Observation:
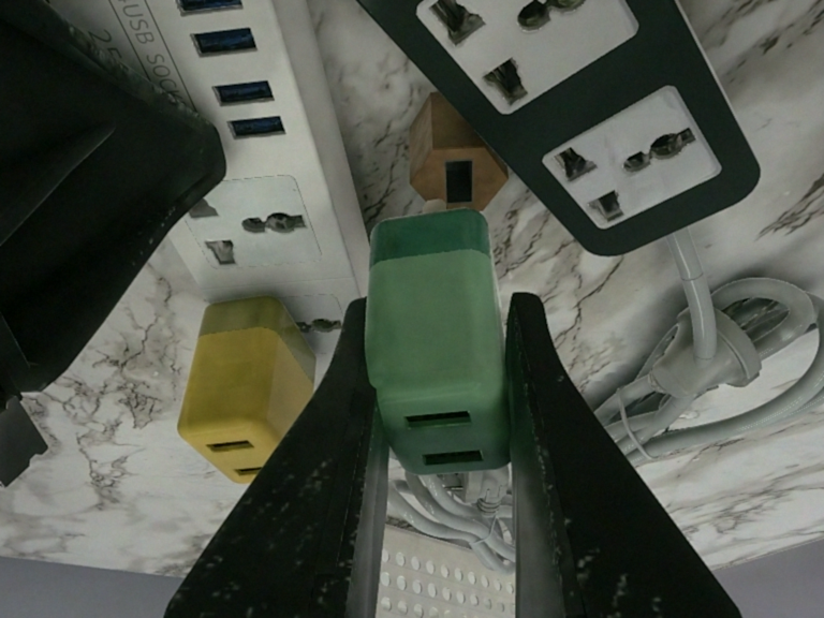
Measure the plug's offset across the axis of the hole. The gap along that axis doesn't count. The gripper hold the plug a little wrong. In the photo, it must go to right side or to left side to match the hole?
Right side

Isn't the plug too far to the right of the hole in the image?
No

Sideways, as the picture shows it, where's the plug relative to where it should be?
Too far left

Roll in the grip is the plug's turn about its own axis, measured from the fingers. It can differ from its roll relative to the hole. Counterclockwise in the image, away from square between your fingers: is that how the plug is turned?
Yes

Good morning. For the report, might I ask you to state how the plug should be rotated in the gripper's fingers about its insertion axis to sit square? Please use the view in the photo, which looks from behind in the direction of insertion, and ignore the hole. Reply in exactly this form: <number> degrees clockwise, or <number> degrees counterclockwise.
10 degrees clockwise

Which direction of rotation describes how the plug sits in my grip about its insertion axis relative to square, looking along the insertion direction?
Counterclockwise

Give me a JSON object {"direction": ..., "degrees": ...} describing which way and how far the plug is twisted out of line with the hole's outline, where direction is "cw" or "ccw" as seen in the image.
{"direction": "ccw", "degrees": 8}

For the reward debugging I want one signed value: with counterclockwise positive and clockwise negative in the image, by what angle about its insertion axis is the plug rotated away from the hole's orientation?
8°

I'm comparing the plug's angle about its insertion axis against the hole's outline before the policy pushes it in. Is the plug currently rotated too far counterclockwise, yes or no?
Yes.
